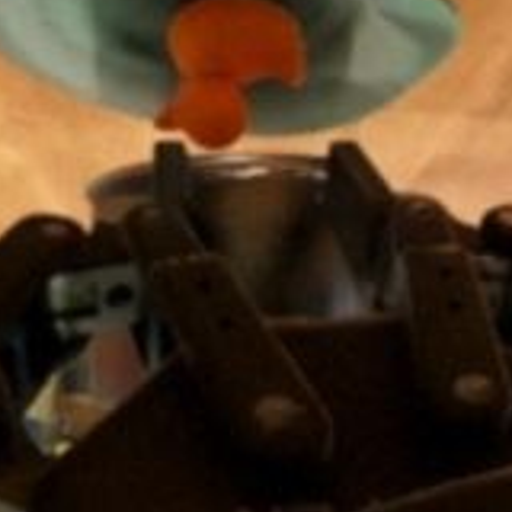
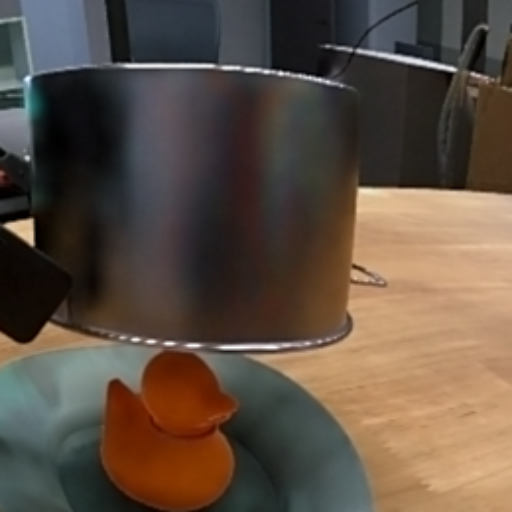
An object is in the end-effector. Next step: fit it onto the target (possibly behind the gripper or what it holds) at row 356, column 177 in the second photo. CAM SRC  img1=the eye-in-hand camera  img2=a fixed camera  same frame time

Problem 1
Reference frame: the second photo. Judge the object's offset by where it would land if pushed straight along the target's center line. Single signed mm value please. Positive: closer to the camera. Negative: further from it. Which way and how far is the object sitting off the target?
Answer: -11.0
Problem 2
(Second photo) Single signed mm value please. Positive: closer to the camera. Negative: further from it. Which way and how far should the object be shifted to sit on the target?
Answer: 11.0
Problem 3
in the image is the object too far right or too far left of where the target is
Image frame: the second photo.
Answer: too far right
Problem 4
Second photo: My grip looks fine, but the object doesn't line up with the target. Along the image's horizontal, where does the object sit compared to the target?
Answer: To the right of it.
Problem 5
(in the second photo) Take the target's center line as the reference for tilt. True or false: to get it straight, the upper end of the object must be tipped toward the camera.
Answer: True
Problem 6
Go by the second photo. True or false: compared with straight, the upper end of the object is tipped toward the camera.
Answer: False
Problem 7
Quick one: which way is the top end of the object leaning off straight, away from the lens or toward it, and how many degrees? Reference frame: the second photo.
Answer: Away from the lens, 8°
